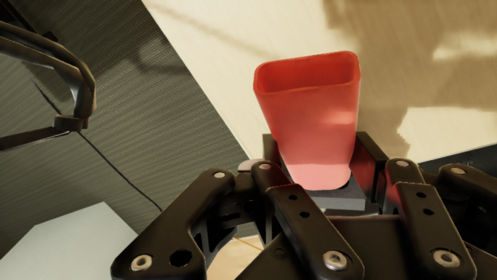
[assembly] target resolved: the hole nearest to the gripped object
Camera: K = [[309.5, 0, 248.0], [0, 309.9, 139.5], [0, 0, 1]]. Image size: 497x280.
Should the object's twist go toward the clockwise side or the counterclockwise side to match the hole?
clockwise

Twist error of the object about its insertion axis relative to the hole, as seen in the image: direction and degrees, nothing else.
counterclockwise 5°

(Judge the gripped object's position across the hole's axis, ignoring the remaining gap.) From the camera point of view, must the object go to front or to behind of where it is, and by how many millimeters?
To behind, 5.3 mm

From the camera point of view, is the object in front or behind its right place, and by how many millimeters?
In front, 5.3 mm

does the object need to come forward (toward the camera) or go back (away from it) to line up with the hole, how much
back, 5.3 mm
